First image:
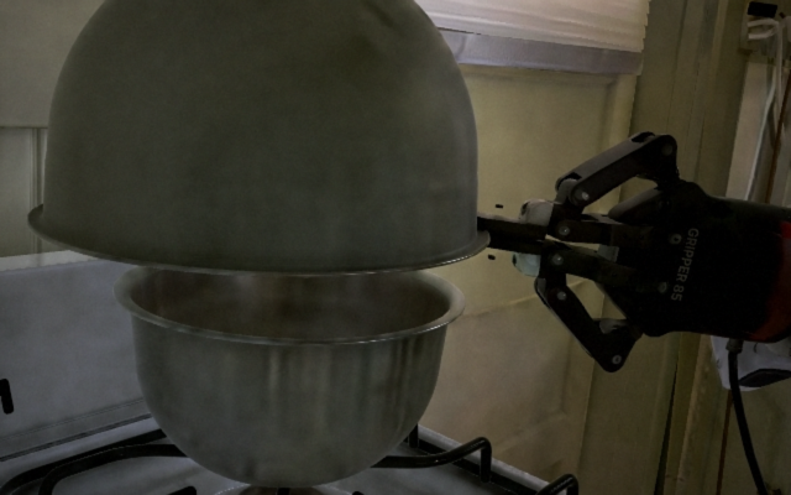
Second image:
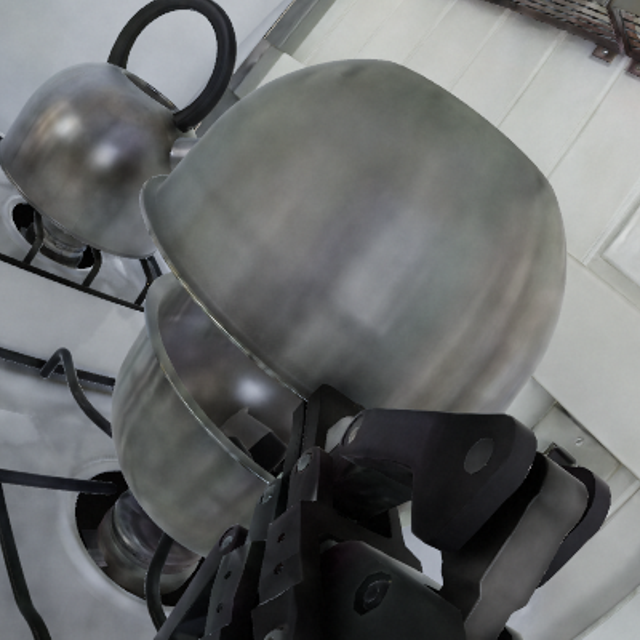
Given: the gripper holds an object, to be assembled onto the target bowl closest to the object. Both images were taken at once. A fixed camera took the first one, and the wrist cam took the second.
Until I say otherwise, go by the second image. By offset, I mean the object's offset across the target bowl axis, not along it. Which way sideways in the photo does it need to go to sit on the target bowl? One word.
right

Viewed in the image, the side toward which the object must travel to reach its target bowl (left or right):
Right

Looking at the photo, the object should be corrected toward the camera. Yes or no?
Yes

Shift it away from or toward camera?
Toward

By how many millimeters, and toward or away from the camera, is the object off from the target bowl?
10.2 mm away from the camera.
